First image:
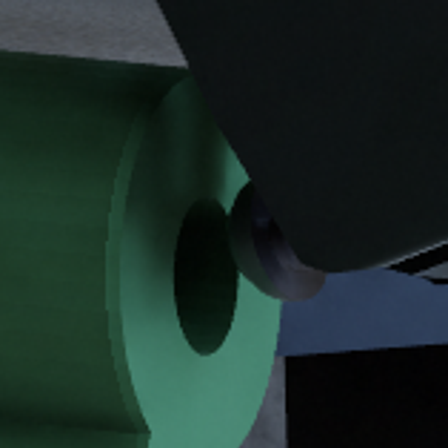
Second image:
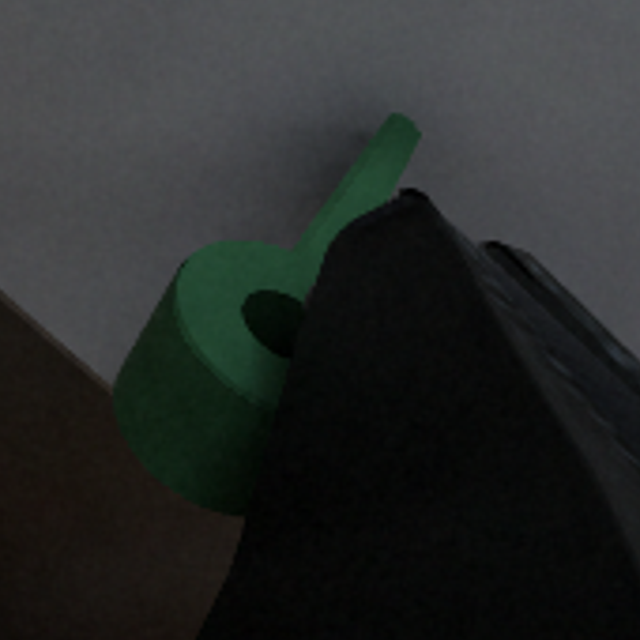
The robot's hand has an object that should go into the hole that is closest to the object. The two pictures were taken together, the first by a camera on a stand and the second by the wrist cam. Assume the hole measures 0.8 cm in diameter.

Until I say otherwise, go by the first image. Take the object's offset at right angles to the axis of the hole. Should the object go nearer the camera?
No
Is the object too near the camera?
Yes
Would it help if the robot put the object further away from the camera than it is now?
Yes
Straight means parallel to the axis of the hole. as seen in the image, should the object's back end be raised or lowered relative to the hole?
it should be lowered.
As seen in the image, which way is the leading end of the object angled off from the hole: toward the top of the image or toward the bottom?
bottom
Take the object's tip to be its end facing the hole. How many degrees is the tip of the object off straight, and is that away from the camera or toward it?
14°, away from the camera
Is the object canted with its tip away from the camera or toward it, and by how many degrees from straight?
Tip away from the camera, 14°
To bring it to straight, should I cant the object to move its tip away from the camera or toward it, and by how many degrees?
Tip toward the camera, 14°
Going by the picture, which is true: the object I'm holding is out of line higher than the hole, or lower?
higher
